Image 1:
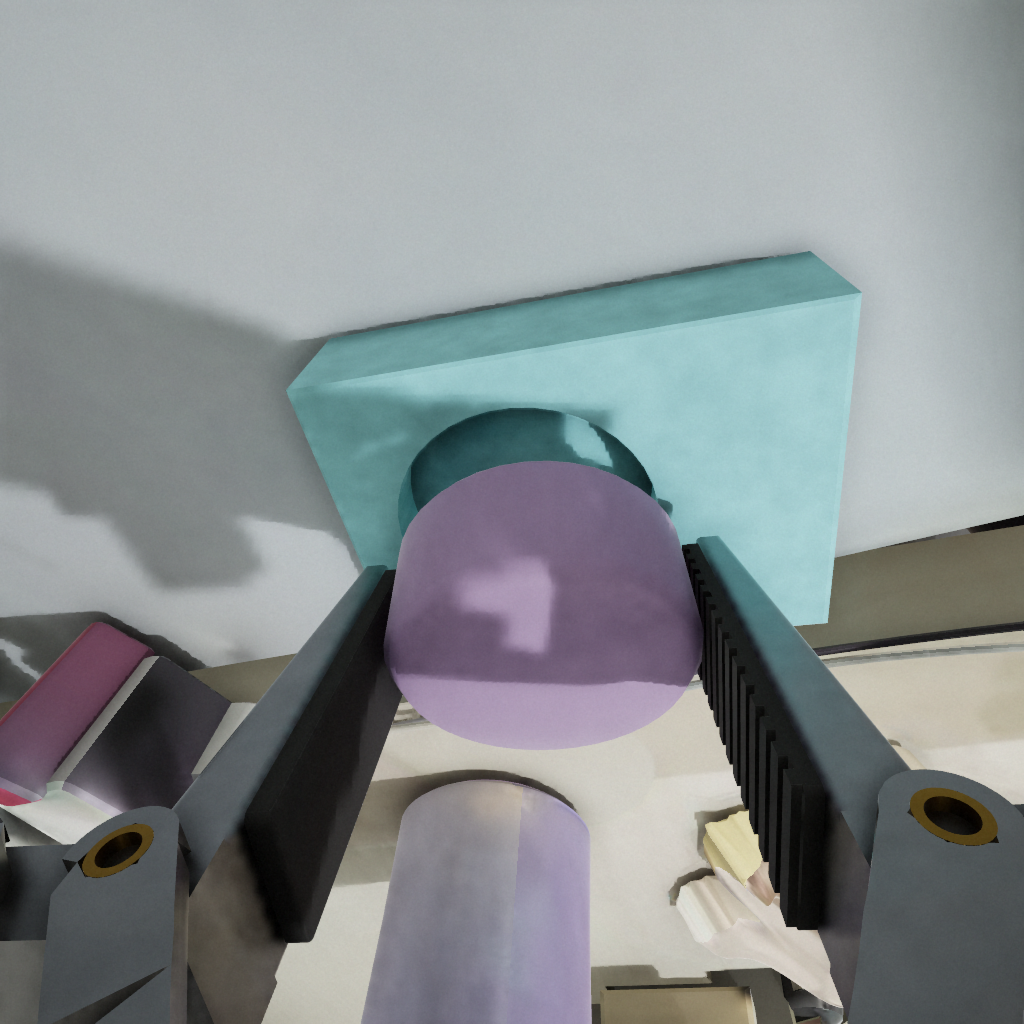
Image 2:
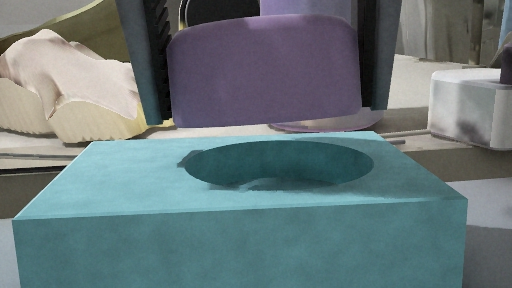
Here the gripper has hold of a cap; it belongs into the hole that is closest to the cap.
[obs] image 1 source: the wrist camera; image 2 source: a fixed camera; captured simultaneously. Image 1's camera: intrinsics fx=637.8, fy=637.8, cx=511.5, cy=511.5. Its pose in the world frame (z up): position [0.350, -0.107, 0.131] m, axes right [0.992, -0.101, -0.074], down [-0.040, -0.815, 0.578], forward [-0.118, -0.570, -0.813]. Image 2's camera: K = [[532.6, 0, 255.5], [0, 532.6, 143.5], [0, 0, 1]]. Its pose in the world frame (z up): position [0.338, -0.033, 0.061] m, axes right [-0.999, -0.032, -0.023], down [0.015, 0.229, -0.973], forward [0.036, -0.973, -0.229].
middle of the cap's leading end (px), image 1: [539, 565]
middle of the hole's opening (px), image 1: [526, 525]
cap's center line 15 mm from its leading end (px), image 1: [541, 625]
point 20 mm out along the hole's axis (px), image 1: [521, 587]
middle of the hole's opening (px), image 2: [278, 161]
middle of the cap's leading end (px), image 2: [267, 119]
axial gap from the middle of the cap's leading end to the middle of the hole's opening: 12.9 mm
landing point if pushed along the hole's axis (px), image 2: [268, 160]
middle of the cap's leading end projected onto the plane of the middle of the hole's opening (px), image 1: [541, 527]

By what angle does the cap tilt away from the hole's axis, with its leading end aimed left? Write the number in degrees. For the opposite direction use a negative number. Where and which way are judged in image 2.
-3.5

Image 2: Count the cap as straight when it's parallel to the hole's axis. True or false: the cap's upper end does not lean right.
true

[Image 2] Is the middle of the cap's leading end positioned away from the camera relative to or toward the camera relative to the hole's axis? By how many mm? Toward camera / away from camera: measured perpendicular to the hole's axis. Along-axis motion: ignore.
0.6 mm away

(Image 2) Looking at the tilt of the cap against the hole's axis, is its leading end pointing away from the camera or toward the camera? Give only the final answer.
toward

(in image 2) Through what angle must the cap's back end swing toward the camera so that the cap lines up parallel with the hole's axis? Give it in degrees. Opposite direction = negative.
+8.2

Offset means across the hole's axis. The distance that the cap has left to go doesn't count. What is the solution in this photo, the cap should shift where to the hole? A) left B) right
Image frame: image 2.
B

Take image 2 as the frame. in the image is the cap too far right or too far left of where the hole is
too far left

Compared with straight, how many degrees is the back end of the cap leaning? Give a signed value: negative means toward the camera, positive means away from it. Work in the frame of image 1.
+7.6°

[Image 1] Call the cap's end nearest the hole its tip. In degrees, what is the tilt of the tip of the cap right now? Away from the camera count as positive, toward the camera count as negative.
-7.6°
